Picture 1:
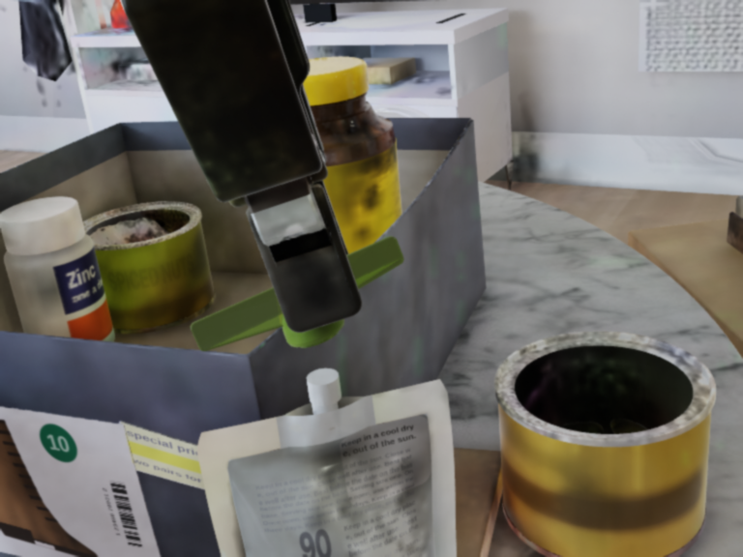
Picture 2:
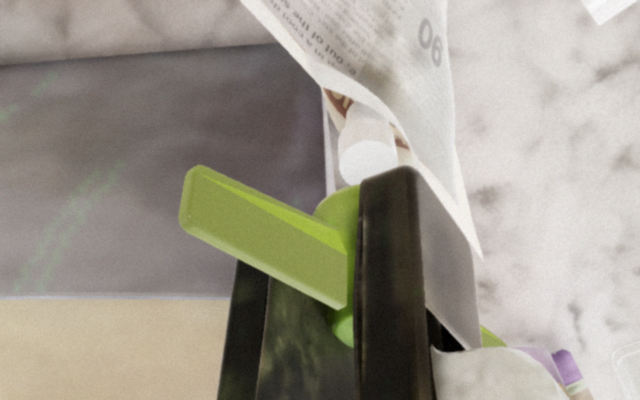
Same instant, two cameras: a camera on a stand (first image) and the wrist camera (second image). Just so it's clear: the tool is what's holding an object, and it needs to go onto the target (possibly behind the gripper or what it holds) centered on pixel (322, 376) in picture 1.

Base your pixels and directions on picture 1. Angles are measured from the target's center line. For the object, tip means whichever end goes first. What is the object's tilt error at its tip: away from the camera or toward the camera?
The tip is off by 10° toward the camera.
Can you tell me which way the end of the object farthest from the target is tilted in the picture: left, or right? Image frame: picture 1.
Left
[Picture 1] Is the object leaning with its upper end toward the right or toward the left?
Its upper end is leaning toward the left.
